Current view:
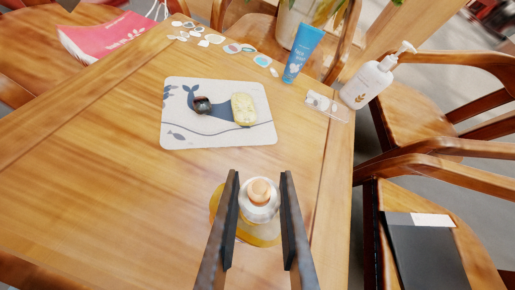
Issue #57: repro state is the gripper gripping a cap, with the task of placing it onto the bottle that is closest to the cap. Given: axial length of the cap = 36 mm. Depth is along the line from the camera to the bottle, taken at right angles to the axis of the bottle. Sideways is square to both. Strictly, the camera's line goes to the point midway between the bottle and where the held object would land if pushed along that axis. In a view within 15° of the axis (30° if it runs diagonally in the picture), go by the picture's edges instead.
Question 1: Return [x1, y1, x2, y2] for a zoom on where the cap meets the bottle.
[200, 140, 300, 240]
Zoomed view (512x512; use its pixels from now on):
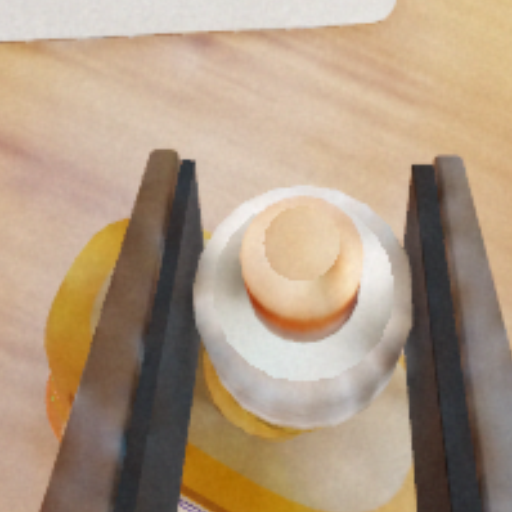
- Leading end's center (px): x=304, y=321
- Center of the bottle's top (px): x=295, y=347
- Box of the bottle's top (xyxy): [219, 268, 370, 433]
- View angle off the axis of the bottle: 16°
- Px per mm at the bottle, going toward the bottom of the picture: 6.6
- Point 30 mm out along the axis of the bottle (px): x=353, y=314
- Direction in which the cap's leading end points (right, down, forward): [0.02, 0.55, 0.83]
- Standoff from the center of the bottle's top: 5.4 mm
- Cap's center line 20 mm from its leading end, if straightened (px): x=342, y=297
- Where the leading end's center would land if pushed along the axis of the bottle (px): x=296, y=327
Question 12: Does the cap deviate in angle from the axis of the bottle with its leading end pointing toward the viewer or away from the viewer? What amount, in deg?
11° away
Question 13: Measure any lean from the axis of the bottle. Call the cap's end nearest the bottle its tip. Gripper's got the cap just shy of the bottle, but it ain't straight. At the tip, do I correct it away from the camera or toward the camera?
Toward
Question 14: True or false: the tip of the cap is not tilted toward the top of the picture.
True
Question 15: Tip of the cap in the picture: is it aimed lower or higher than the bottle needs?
lower
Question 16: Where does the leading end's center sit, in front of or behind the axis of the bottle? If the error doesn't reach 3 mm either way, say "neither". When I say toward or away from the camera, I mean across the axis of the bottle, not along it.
neither
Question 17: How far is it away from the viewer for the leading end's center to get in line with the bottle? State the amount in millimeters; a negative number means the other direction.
-1.6
